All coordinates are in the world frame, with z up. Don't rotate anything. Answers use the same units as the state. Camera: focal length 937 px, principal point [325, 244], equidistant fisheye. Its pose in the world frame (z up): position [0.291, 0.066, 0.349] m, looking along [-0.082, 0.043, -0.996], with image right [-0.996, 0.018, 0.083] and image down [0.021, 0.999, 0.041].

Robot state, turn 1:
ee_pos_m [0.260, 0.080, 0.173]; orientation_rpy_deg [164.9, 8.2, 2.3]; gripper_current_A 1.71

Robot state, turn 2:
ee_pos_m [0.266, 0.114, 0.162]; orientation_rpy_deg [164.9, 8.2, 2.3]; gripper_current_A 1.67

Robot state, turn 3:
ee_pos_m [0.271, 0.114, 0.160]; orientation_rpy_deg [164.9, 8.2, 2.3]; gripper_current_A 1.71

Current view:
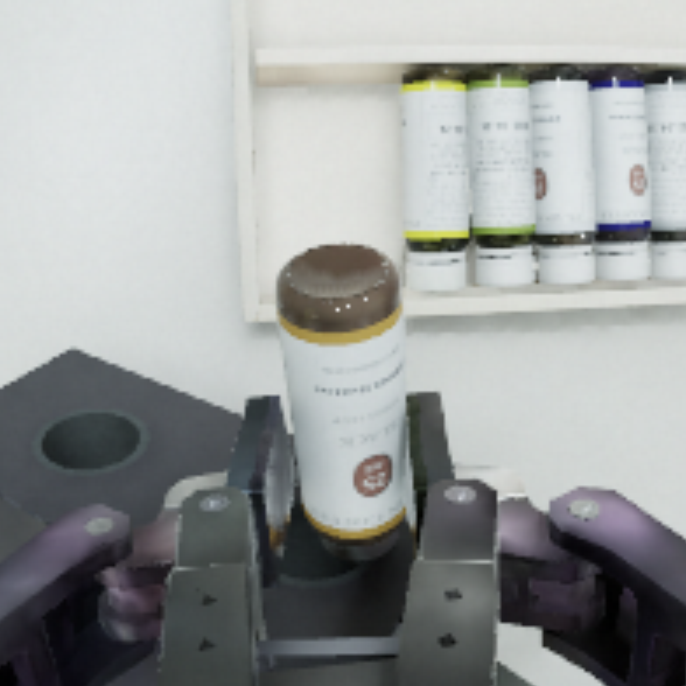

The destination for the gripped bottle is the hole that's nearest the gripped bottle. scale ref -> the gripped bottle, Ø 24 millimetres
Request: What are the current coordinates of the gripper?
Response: [0.271, 0.114, 0.160]

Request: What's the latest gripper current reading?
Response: 1.71 A
